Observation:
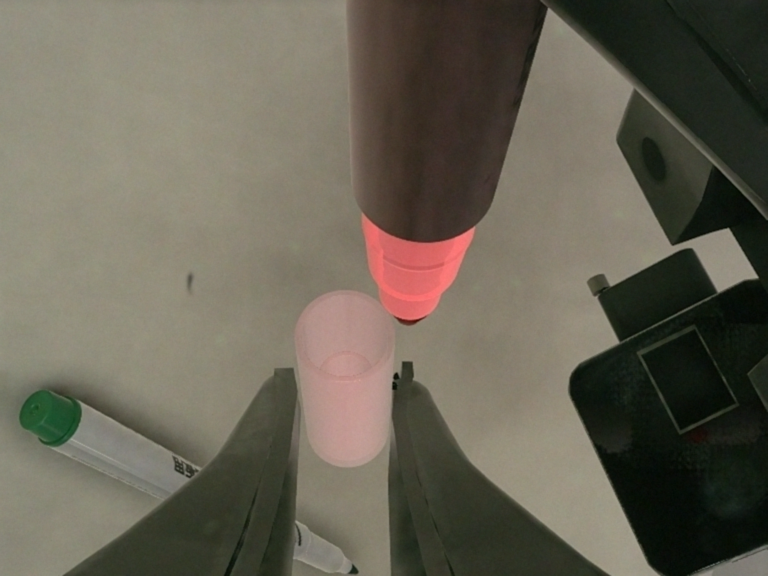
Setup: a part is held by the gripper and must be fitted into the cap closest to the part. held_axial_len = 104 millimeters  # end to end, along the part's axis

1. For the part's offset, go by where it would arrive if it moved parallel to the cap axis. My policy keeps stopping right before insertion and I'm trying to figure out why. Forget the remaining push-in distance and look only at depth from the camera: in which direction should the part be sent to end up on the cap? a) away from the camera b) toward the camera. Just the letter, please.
a
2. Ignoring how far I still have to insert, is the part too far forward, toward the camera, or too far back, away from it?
It's too far forward.
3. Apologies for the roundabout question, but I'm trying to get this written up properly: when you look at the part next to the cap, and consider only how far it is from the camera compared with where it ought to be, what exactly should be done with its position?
Move it farther from the camera
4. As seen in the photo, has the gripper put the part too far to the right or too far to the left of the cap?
It has put it too far to the right.
